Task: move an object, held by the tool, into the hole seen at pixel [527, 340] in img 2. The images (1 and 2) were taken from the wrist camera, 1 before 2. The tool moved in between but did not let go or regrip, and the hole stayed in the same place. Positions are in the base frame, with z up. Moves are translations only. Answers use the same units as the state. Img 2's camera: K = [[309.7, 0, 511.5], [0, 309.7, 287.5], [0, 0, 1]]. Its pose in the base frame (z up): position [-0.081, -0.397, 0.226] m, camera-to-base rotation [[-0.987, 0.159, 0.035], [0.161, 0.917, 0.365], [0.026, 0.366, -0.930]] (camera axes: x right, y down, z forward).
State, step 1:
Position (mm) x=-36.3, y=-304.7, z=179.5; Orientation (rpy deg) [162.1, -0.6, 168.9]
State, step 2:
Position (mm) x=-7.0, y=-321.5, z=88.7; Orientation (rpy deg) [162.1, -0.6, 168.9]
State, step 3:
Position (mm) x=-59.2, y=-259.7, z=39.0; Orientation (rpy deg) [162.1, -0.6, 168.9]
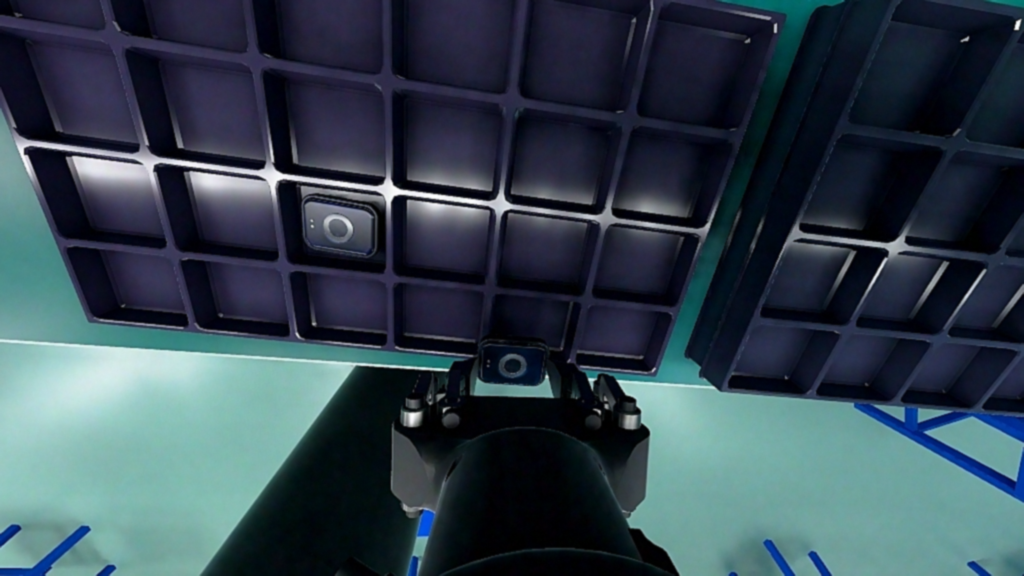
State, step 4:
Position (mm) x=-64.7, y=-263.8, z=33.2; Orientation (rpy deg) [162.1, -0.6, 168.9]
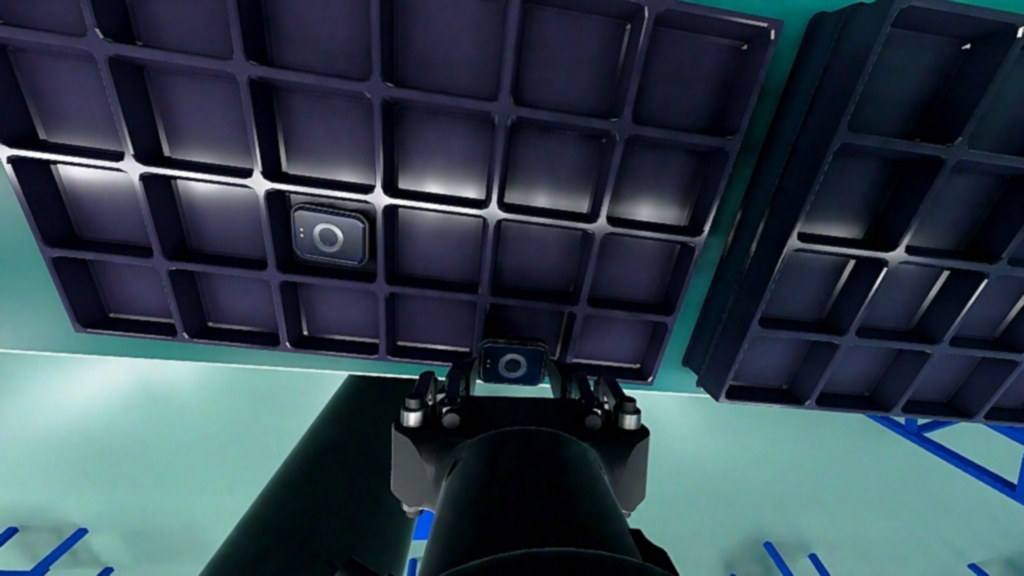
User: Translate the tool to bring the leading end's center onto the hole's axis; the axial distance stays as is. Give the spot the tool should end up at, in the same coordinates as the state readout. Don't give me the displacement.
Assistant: x=-77.5, y=-271.9, z=33.2
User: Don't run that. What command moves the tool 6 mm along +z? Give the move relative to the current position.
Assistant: x=0.0, y=0.0, z=6.0
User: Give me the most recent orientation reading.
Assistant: [162.1, -0.6, 168.9]
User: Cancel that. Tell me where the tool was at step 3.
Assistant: x=-59.2, y=-259.7, z=39.0
